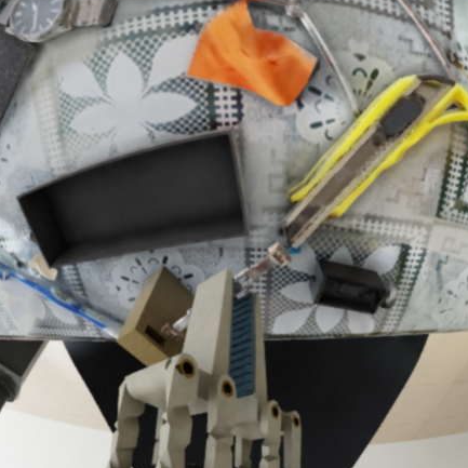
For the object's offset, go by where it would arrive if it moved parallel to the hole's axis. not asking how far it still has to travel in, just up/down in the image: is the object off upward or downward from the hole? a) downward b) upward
a

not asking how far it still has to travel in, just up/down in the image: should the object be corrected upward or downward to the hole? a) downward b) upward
b

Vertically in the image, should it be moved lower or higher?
Higher

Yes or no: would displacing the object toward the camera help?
No

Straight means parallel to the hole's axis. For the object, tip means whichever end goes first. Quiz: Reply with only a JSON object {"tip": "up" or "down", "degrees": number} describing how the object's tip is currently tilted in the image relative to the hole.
{"tip": "down", "degrees": 5}

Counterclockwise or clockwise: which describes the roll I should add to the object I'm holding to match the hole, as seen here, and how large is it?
Clockwise, 13°.

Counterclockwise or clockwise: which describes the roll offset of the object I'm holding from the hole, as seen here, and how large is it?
Counterclockwise, 13°.

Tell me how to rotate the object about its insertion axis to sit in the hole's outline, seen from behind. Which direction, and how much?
Clockwise, 13 degrees

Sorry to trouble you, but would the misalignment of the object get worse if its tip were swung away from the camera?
No

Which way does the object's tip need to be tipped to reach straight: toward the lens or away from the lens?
Away from the lens, by 3°.

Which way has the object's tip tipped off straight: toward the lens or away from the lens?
Toward the lens, by 3°.
